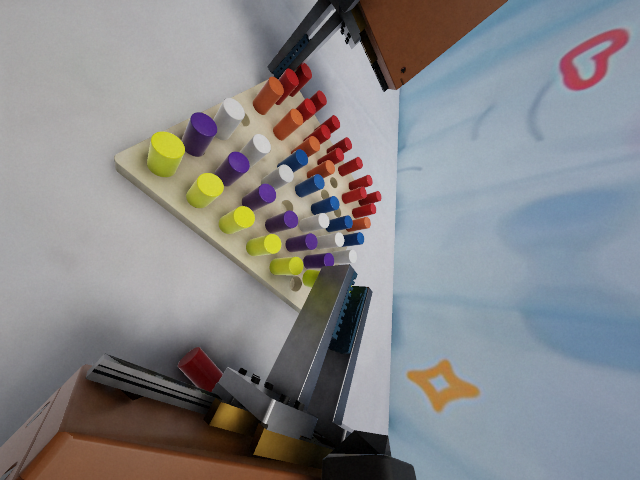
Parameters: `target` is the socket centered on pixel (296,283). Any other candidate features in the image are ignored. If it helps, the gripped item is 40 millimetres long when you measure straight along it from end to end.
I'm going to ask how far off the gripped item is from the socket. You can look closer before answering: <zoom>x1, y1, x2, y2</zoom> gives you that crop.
<zoom>230, 230, 330, 330</zoom>
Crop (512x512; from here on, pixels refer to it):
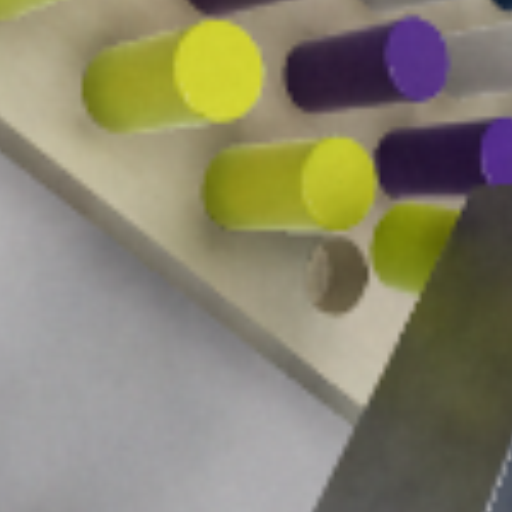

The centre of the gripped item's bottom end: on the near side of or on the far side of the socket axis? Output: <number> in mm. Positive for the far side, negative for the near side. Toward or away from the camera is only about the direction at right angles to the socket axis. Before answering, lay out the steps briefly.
Leading end at [405, 246], socket at [338, 276]
Gap along the axis ≈ 27.4 mm
Pushed straight in, it lands at [305, 244]
Its miss has a component of 34.5 px to the near side
Scale that way ≈ 4.45 px/mm
Offset = 34.5 / 4.45 = 7.8 mm
Final answer: -7.8

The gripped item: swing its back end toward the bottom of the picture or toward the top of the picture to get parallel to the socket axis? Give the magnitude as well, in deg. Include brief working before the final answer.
Leading end at [405, 246]
10 mm back along its center line: [444, 255]
If it were straight, that would be at [448, 247]
The difference has a component of 7.6 px toward the bottom of the picture
At about 6.65 px/mm, that's 7.6 / 6.65 = 1.1 mm
Its back end leans asin(1.1 / 10) = 6° that way, so its leading end points toward the top of the picture
Final answer: 6° up

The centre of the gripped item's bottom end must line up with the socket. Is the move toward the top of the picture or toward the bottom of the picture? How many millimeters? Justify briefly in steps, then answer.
Leading end at [405, 246], socket at [338, 276]
Gap along the axis ≈ 27.4 mm
Pushed straight in, it lands at [305, 244]
Its miss has a component of 30.4 px toward the top of the picture
Scale that way ≈ 5.62 px/mm
Offset = 30.4 / 5.62 = 5.4 mm
Final answer: 5.4 mm down

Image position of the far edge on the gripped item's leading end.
[440, 248]

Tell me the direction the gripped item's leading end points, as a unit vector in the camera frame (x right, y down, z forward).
[-0.64, 0.02, 0.77]

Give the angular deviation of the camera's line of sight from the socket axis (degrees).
37

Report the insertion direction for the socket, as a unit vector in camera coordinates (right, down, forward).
[-0.70, 0.12, 0.71]

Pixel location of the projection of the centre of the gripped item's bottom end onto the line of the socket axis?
[439, 282]
